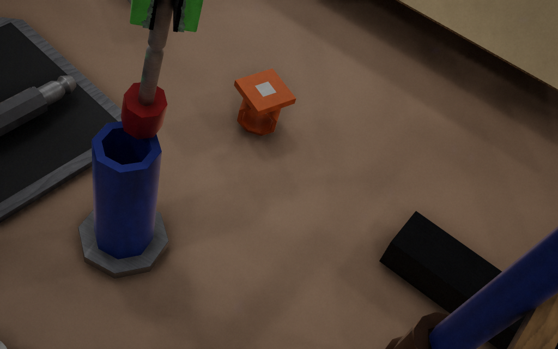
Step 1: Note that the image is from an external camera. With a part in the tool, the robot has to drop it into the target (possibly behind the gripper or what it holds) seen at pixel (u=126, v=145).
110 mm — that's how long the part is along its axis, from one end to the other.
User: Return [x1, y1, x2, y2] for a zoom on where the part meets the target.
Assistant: [30, 0, 230, 200]
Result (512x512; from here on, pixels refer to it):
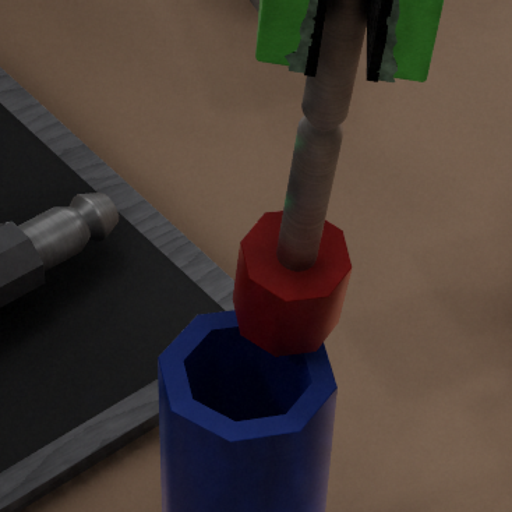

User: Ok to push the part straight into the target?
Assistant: Not yet. Swing the part's tail end 3.4° left and 12.1° to the far side, pivoting on its leading end. Shift the part 6.2 mm left and 10.6 mm to the near side. Then slide it straight in.
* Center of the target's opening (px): (248,371)
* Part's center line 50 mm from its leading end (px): (314,162)
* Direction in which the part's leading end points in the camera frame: [-0.26, 0.41, 0.87]
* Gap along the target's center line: 5.0 mm
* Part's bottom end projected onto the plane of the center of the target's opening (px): (284,329)
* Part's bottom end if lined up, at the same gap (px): (248,354)
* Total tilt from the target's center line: 12.6°
